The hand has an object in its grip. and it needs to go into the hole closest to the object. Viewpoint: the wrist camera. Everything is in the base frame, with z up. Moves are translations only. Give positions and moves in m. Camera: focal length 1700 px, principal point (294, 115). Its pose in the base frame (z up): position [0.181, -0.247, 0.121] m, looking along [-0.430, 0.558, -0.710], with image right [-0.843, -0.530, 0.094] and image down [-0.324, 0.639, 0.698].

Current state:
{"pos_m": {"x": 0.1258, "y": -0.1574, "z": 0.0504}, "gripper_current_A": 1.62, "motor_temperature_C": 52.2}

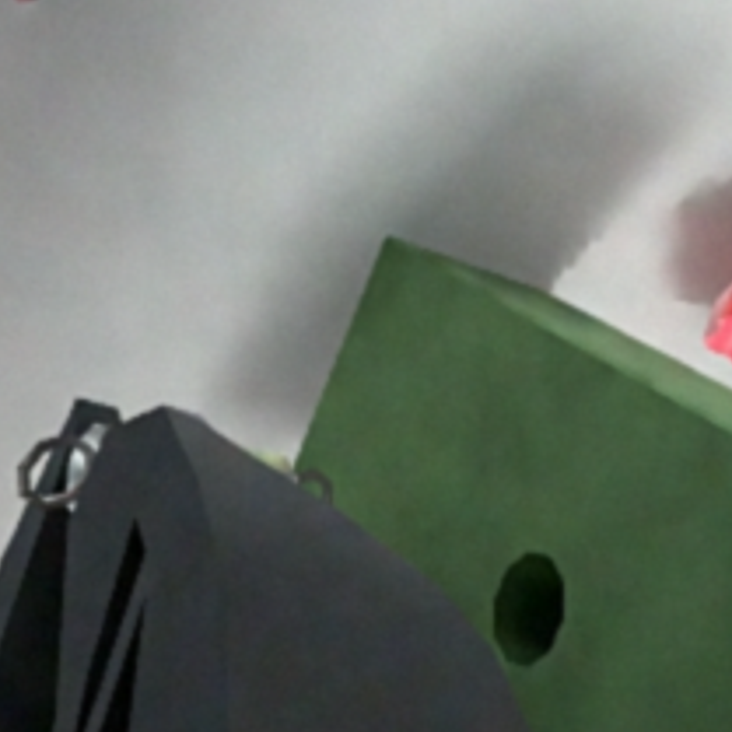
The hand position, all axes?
{"x": 0.1258, "y": -0.1574, "z": 0.0504}
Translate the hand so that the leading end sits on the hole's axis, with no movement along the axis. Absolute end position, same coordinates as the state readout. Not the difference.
{"x": 0.1258, "y": -0.1503, "z": 0.0497}
